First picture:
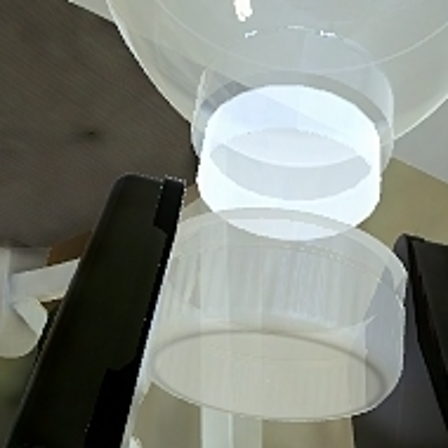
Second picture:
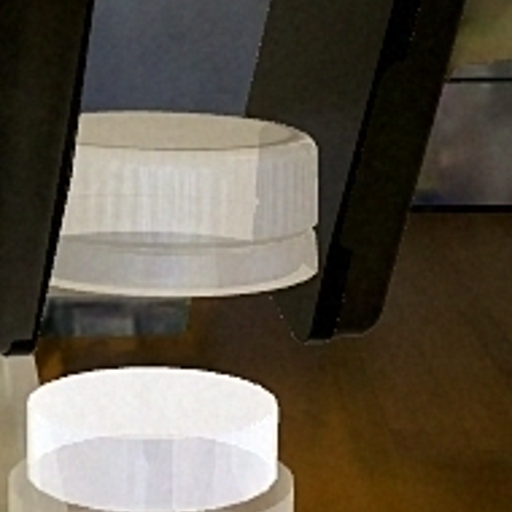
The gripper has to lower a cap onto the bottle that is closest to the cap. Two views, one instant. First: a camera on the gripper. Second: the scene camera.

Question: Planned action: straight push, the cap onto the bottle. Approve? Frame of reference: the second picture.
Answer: Yes. It's lined up and straight, so slide it straight on.
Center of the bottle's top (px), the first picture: (288, 191)
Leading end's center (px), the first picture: (279, 281)
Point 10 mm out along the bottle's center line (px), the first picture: (281, 263)
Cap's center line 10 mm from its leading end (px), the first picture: (268, 367)
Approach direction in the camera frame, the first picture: [0.06, -0.84, 0.55]
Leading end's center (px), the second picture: (156, 261)
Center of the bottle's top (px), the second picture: (152, 400)
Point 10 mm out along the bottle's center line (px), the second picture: (153, 288)
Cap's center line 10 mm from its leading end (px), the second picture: (159, 146)
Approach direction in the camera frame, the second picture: [0.00, 0.98, 0.21]
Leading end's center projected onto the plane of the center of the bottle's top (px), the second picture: (154, 400)
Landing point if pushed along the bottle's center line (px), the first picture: (287, 189)
